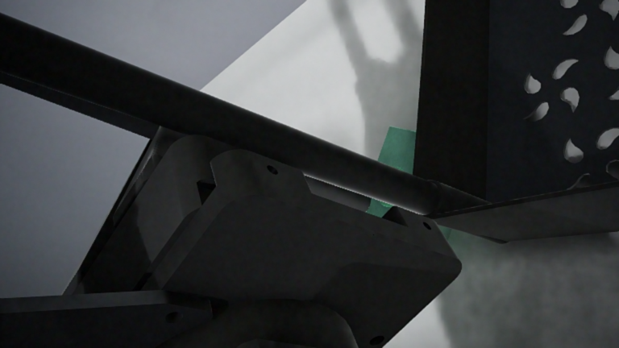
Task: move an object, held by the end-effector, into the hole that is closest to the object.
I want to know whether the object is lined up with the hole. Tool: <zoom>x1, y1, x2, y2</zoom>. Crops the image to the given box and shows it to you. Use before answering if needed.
<zoom>310, 140, 460, 290</zoom>
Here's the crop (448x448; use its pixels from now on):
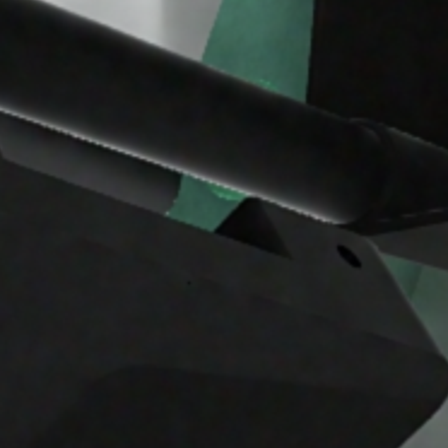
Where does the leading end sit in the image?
[154, 185]
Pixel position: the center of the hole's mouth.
[243, 139]
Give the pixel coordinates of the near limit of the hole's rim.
[285, 152]
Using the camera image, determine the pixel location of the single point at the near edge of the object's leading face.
[180, 195]
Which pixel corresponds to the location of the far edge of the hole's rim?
[203, 126]
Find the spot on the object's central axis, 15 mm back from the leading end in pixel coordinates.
[76, 155]
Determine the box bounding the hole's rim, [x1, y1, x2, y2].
[199, 79, 289, 198]
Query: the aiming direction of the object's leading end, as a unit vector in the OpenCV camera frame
[0.78, 0.31, 0.55]
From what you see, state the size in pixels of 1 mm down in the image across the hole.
6.7
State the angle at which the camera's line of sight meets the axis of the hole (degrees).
47
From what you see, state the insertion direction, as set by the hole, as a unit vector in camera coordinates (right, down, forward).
[0.77, 0.26, 0.58]
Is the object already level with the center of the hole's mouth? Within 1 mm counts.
no
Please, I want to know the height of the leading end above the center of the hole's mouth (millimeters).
13.4
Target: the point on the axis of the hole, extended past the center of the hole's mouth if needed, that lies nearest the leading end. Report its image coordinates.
[178, 115]
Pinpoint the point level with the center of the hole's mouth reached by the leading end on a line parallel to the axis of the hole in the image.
[219, 207]
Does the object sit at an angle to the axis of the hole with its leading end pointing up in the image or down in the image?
down
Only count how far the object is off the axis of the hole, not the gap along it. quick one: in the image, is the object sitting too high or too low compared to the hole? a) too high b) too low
b
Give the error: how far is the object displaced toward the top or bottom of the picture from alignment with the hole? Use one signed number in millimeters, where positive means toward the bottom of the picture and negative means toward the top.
+10.7 mm
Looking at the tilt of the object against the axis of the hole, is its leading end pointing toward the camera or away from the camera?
toward
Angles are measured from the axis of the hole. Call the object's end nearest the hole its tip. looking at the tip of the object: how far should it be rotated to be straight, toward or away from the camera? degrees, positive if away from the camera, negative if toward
+2°
